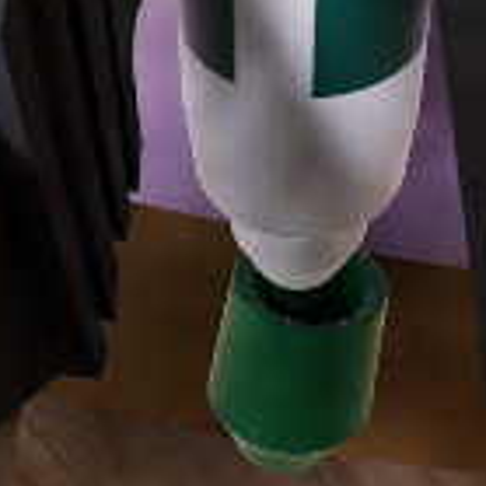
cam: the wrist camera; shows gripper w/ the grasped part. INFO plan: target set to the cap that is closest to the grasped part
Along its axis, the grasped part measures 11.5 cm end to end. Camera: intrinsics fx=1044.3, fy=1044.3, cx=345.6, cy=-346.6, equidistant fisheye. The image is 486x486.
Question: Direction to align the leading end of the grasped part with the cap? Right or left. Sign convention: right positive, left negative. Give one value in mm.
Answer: 1.0
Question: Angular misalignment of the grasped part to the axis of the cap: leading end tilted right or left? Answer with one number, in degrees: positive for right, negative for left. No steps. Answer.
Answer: 5
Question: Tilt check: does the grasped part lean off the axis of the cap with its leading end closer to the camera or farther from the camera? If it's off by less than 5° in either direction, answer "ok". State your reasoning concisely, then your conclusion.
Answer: Leading end at (297, 300)
30 mm back along its center line: (301, 85)
If it were straight, that would be at (341, 44)
The difference has a component of 39.8 px closer to the camera
At about 6.55 px/mm, that's 39.8 / 6.55 = 6.1 mm
Its tail end leans asin(6.1 / 30) = 12° that way, so its leading end points farther from the camera
So: Farther
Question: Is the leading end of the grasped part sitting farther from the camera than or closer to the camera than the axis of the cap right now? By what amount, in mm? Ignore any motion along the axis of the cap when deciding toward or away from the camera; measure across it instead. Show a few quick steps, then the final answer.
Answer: Leading end at (297, 300), cap at (311, 280)
Gap along the axis ≈ 2.8 mm
Pushed straight in, it lands at (293, 320)
Its miss has a component of 42.0 px closer to the camera
Scale that way ≈ 6.73 px/mm
Offset = 42.0 / 6.73 = 6.2 mm
So: Closer, 6.2 mm
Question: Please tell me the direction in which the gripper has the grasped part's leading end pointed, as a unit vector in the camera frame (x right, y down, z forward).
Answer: [-0.04, 0.94, 0.35]
